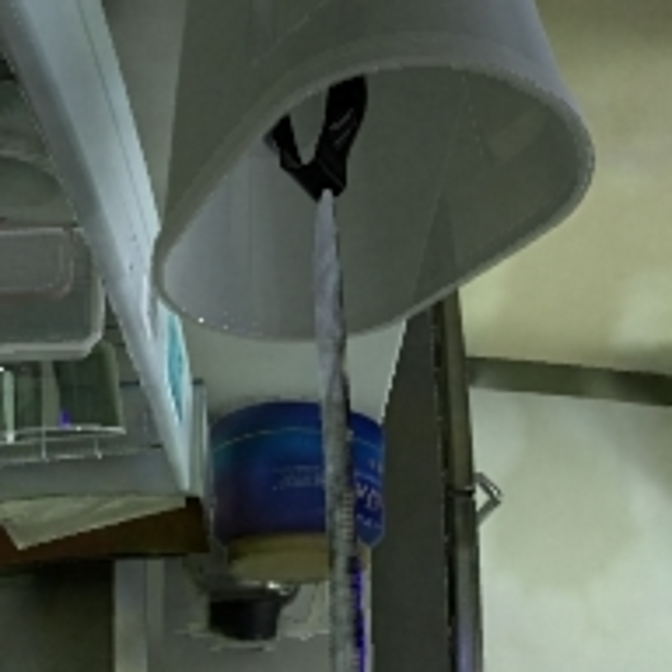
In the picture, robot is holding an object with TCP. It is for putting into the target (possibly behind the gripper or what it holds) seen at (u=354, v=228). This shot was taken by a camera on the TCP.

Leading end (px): (324, 194)
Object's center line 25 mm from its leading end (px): (328, 247)
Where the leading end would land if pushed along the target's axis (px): (324, 191)

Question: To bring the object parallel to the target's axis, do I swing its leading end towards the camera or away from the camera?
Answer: Towards

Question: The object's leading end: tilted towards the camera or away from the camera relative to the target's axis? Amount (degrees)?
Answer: 13 deg away

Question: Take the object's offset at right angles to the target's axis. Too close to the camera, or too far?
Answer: Too close.

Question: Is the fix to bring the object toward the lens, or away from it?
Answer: Away from the lens, 20 mm.
